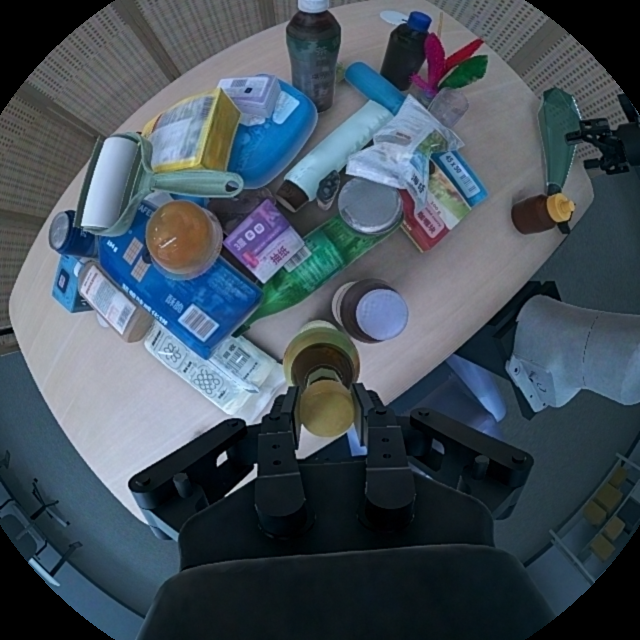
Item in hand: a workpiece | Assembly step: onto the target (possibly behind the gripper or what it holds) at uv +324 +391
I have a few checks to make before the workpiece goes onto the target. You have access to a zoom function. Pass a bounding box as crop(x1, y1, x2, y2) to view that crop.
crop(280, 350, 380, 450)
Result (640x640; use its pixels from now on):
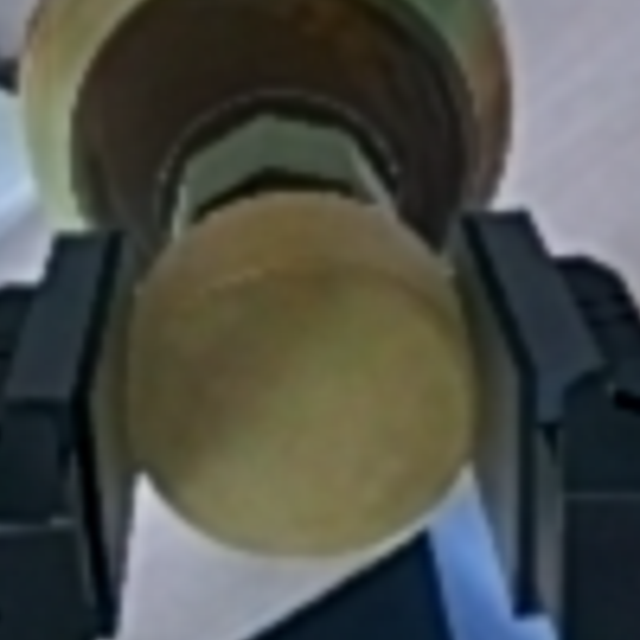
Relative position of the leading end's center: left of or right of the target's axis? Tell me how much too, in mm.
right, 0.3 mm
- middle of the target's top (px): [285, 263]
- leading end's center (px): [295, 337]
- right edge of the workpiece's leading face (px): [460, 320]
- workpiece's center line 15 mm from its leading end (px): [303, 417]
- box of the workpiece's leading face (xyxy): [129, 186, 461, 476]
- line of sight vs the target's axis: 22°
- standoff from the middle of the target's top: 23.5 mm
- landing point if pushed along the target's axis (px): [286, 246]
